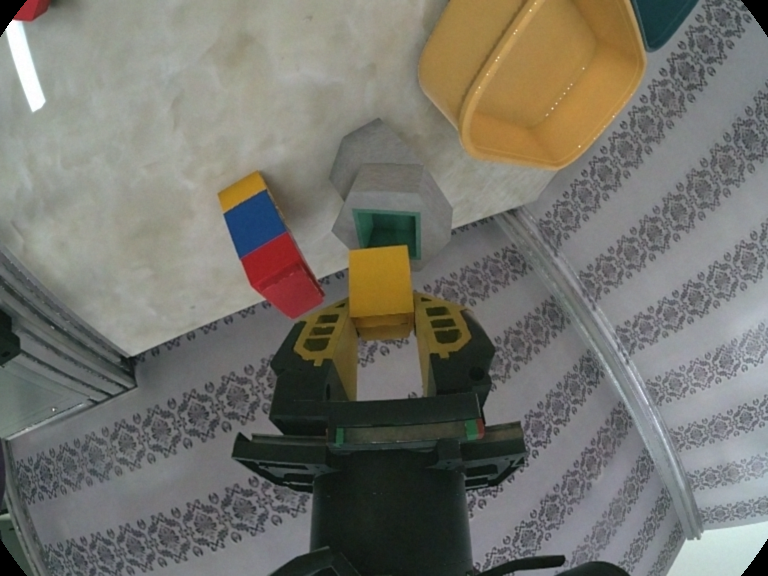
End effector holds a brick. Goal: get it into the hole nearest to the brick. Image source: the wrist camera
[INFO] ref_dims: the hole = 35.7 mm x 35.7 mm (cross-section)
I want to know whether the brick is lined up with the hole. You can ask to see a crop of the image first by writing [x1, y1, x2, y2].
[270, 160, 490, 380]
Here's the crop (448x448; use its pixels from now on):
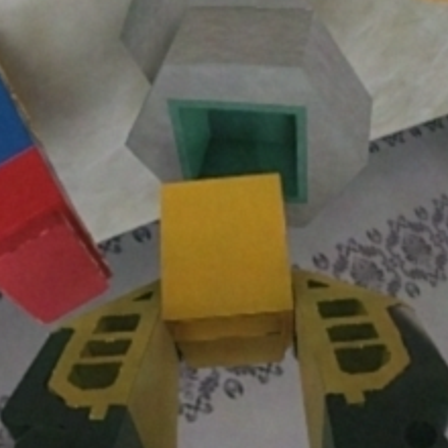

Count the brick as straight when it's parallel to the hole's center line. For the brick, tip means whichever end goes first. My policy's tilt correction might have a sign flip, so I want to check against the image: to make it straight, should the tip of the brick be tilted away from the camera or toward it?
The tip should be tilted away from the camera.

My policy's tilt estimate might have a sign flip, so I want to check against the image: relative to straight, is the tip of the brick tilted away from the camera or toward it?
The tip is tilted toward the camera.
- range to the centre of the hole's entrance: 20.2 cm
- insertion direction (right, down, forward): [0.20, -0.79, 0.58]

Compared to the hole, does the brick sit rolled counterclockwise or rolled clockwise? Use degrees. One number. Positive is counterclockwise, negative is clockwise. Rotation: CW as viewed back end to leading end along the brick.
-2

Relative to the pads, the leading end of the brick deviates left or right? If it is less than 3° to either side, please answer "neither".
neither
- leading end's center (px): (224, 207)
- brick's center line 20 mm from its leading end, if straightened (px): (208, 263)
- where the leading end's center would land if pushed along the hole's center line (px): (241, 149)
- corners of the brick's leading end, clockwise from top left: (159, 184), (279, 173), (280, 228), (177, 237)
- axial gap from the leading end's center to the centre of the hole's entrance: 24.4 mm
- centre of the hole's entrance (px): (240, 153)

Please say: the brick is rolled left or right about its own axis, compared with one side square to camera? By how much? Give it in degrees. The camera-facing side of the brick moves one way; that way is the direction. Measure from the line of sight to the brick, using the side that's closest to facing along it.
3° left

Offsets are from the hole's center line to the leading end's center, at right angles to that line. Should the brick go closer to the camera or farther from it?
Farther

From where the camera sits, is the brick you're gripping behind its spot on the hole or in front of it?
In front

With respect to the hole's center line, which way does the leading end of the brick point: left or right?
left

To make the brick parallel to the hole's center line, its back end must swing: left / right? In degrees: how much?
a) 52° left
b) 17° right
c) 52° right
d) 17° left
d
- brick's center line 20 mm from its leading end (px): (228, 271)
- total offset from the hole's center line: 1.8 mm
